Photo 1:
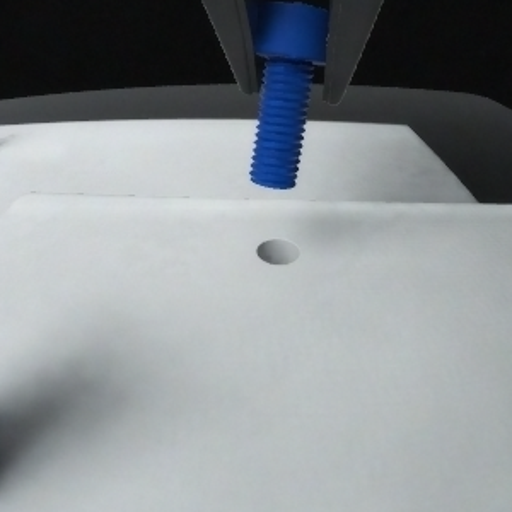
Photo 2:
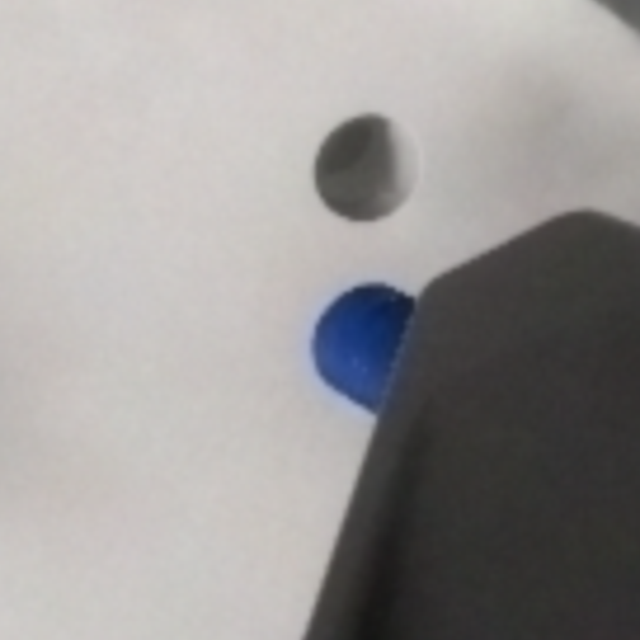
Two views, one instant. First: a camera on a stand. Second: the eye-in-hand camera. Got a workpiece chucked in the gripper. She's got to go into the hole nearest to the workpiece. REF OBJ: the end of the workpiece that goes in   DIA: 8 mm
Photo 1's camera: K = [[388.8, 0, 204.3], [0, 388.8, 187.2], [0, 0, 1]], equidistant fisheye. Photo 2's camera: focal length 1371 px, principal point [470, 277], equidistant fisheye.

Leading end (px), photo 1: [272, 181]
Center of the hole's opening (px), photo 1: [278, 250]
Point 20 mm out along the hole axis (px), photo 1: [283, 163]
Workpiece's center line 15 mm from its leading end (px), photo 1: [286, 91]
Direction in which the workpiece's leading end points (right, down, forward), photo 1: [-0.11, 0.95, 0.29]
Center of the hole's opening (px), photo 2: [369, 168]
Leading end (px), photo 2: [361, 337]
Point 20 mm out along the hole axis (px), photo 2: [452, 249]
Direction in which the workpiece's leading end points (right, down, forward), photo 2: [-0.55, -0.24, 0.80]
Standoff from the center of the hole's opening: 20 mm
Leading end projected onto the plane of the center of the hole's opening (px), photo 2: [291, 240]
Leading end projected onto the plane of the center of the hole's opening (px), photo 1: [267, 276]
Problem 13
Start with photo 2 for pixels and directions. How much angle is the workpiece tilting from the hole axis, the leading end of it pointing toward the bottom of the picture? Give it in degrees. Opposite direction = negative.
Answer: +4.6
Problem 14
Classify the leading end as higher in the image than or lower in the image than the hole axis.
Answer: Lower
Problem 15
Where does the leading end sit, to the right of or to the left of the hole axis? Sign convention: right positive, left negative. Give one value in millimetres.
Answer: -7
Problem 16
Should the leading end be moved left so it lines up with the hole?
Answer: No
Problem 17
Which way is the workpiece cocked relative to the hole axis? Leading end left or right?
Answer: Left
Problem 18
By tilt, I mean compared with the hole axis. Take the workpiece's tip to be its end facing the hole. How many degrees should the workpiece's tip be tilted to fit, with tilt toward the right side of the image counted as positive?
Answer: 13.0°
